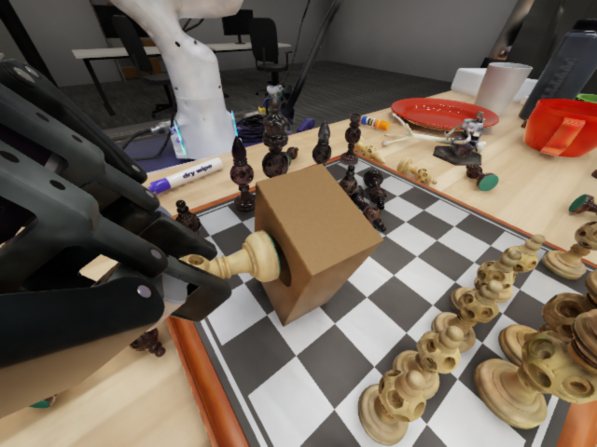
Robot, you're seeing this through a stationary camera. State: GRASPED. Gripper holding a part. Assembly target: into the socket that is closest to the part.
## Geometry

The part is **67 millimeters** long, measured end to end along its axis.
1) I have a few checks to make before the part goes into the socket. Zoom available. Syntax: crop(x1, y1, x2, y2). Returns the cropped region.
crop(200, 170, 320, 290)
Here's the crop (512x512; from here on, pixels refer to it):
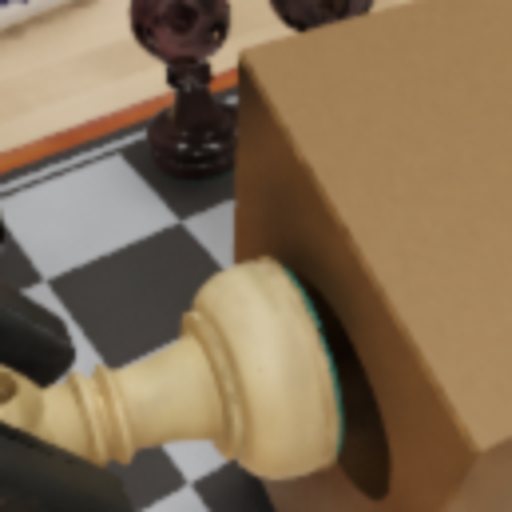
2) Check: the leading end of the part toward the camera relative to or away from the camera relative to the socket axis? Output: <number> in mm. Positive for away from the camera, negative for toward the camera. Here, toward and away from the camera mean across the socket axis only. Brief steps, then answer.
Leading end at [298, 361], socket at [331, 386]
Gap along the axis ≈ 3.6 mm
Pushed straight in, it lands at [322, 351]
Its miss has a component of 4.6 px toward the camera
Scale that way ≈ 2.01 px/mm
Offset = 4.6 / 2.01 = 2.3 mm
So: -2.3
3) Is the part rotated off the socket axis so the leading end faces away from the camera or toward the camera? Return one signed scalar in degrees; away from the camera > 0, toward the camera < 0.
4
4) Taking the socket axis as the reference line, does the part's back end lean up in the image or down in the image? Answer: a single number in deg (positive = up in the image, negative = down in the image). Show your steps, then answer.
Leading end at [298, 361]
30 mm back along its center line: [69, 434]
If it were straight, that would be at [75, 455]
The difference has a component of 21.9 px up in the image
At about 8.34 px/mm, that's 21.9 / 8.34 = 2.6 mm
Its back end leans asin(2.6 / 30) = 5° that way, so its leading end points down in the image
So: 5
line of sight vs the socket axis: 75 deg
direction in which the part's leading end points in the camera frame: [0.86, -0.23, 0.45]
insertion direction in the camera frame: [0.86, -0.33, 0.40]
